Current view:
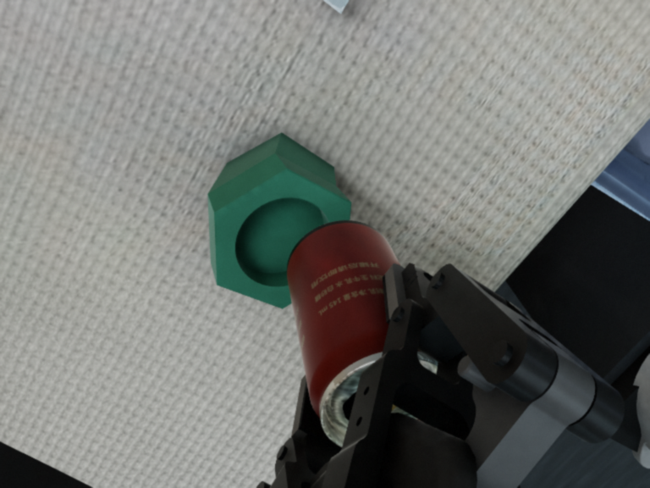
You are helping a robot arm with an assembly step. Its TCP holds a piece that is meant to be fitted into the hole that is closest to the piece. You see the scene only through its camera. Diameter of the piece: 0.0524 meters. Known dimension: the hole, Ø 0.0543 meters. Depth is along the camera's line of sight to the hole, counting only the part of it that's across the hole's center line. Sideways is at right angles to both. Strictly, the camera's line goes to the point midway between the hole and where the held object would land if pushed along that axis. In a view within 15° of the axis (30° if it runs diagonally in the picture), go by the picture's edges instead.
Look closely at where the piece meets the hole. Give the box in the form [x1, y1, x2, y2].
[230, 140, 490, 400]
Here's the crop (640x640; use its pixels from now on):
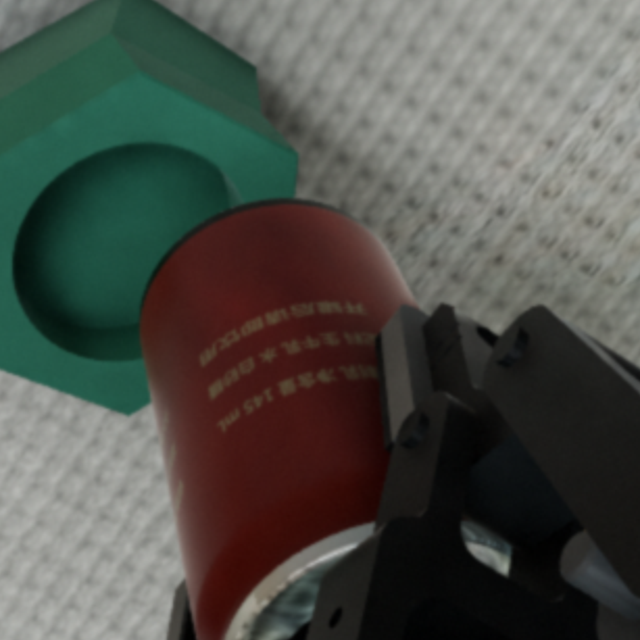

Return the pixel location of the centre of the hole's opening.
(134, 256)

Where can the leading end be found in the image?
(270, 312)

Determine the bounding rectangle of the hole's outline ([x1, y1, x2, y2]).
[12, 143, 250, 361]

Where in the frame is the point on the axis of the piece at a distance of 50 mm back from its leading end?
(329, 481)

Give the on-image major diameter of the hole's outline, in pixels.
245 px

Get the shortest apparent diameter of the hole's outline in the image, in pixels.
209 px

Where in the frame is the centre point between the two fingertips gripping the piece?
(336, 489)

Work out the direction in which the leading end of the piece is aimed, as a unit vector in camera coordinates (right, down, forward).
[-0.17, -0.52, 0.84]

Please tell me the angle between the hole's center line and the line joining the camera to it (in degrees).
31°

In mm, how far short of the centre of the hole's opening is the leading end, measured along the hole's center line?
40.0 mm

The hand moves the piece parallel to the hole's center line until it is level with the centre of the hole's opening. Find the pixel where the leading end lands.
(208, 225)

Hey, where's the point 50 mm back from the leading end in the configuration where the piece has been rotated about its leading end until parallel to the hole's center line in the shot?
(374, 461)

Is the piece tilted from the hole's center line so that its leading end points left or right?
right

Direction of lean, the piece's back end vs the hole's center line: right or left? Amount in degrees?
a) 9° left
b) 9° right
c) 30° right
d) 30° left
a

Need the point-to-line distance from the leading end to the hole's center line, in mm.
18.0 mm
